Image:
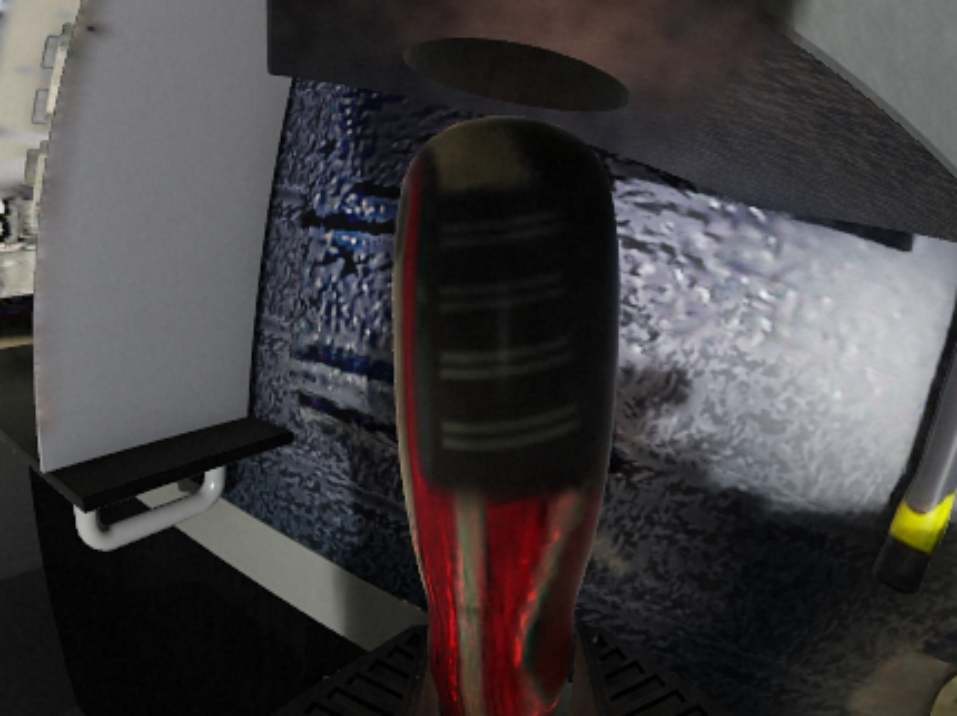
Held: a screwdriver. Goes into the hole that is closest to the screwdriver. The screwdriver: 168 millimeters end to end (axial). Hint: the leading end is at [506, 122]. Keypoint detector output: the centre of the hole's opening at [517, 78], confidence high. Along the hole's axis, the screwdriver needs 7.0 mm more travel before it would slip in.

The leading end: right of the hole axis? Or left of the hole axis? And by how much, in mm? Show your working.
Leading end at [506, 122], hole at [517, 78]
Gap along the axis ≈ 7.0 mm
Pushed straight in, it lands at [515, 78]
Its miss has a component of 2.2 px left
Scale that way ≈ 7.01 px/mm
Offset = 2.2 / 7.01 = 0.3 mm
Answer: 0.3 mm left
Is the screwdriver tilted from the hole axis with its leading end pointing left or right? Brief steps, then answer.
Leading end at [506, 122]
50 mm back along its center line: [506, 462]
If it were straight, that would be at [443, 445]
The difference has a component of 63.1 px right
At about 6.57 px/mm, that's 63.1 / 6.57 = 9.6 mm
Its tail end leans asin(9.6 / 50) = 11° that way, so its leading end points left
Answer: left
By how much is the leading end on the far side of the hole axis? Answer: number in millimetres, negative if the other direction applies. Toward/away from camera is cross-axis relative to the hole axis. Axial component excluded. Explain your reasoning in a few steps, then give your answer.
Leading end at [506, 122], hole at [517, 78]
Gap along the axis ≈ 7.0 mm
Pushed straight in, it lands at [515, 78]
Its miss has a component of 0.6 px away from the camera
Scale that way ≈ 1.82 px/mm
Offset = 0.6 / 1.82 = 0.3 mm
Answer: +0.3
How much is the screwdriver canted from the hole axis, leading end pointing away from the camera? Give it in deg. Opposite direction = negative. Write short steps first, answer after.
If it were straight, the screwdriver would be seen about 78° from end-on
It's seen about 72° from end-on
Its tail end leans 78 - 72 = 6° toward the camera, so its leading end points away from the camera
Answer: +6
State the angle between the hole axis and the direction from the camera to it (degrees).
74
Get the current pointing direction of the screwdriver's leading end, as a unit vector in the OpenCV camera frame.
[0.00, -0.97, -0.24]
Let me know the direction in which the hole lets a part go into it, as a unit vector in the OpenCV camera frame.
[0.19, -0.92, -0.34]
